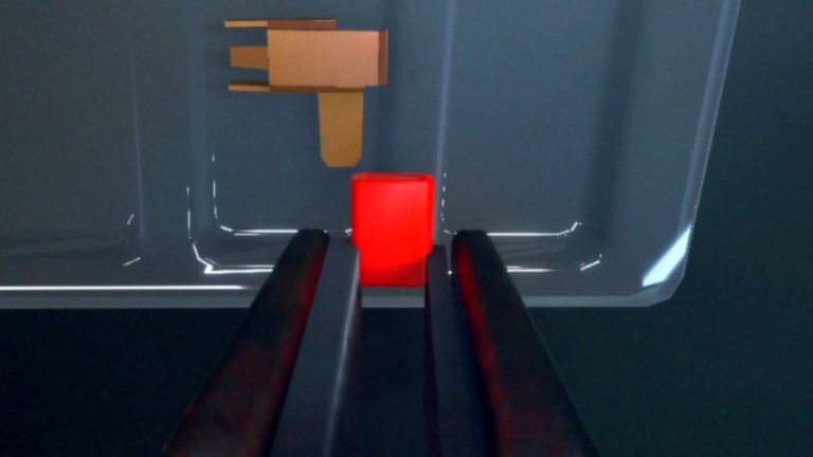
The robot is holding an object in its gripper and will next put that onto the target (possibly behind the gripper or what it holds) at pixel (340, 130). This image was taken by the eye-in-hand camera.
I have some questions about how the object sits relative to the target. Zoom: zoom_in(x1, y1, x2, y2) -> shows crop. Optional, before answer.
zoom_in(180, 0, 580, 400)
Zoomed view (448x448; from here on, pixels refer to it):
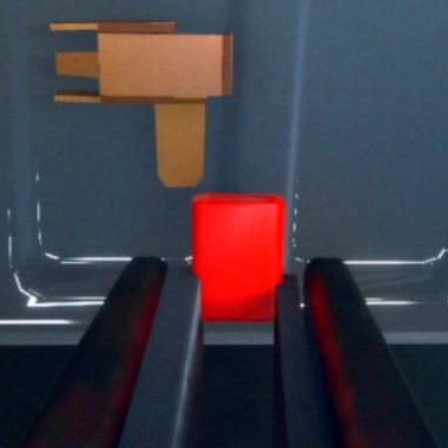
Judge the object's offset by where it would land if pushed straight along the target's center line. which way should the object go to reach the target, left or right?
left
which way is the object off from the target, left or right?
right
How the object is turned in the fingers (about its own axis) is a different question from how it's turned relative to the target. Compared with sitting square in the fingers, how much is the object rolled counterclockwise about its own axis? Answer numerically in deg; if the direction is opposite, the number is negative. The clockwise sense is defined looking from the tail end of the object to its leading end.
-1
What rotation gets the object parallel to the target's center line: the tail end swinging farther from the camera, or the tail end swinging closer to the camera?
farther
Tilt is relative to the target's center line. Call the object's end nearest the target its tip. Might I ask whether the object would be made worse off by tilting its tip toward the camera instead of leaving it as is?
No
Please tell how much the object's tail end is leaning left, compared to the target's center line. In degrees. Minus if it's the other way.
7
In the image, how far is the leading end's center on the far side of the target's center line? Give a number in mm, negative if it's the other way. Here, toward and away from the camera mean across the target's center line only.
10.0
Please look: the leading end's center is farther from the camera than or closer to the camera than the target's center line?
farther
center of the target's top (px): [179, 146]
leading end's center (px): [237, 250]
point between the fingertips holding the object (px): [236, 369]
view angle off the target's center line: 13°
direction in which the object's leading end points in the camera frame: [0.00, -0.30, 0.95]
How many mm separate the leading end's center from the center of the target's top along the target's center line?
Can't tell exactly from nearly end-on: roughly 0 to 7 mm. A look from the side would settle it.
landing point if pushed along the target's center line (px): [232, 236]
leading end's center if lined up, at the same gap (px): [182, 155]
